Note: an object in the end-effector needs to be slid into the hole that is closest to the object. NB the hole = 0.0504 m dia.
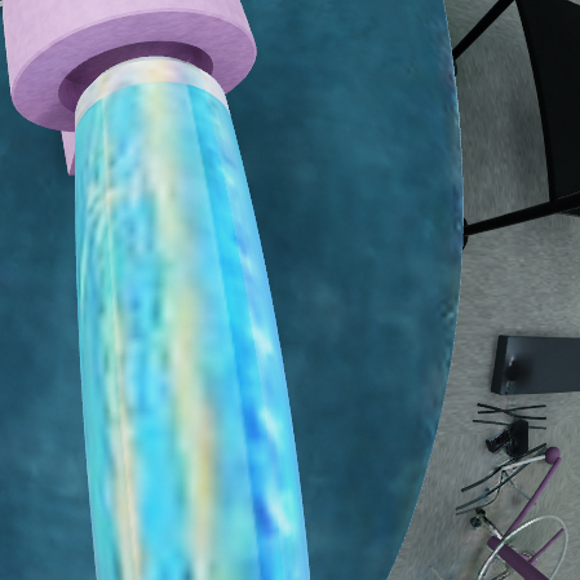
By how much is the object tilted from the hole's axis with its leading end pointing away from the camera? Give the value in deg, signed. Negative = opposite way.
+20
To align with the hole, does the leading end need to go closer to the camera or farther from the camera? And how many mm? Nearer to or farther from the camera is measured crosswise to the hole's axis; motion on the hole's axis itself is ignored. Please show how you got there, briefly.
Leading end at (150, 104), hole at (136, 84)
Gap along the axis ≈ 9.3 mm
Pushed straight in, it lands at (144, 78)
Its miss has a component of 3.5 px closer to the camera
Scale that way ≈ 1.39 px/mm
Offset = 3.5 / 1.39 = 2.5 mm
Final answer: farther, 2.5 mm
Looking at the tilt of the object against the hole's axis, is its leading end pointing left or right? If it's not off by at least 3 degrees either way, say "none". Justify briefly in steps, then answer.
Leading end at (150, 104)
50 mm back along its center line: (168, 250)
If it were straight, that would be at (185, 263)
The difference has a component of 14.3 px left
At about 3.72 px/mm, that's 14.3 / 3.72 = 3.8 mm
Its tail end leans asin(3.8 / 50) = 4° that way, so its leading end points right
Final answer: right
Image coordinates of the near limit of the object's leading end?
(141, 55)
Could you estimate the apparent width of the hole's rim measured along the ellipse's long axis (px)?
158 px
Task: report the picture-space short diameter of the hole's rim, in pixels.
70 px
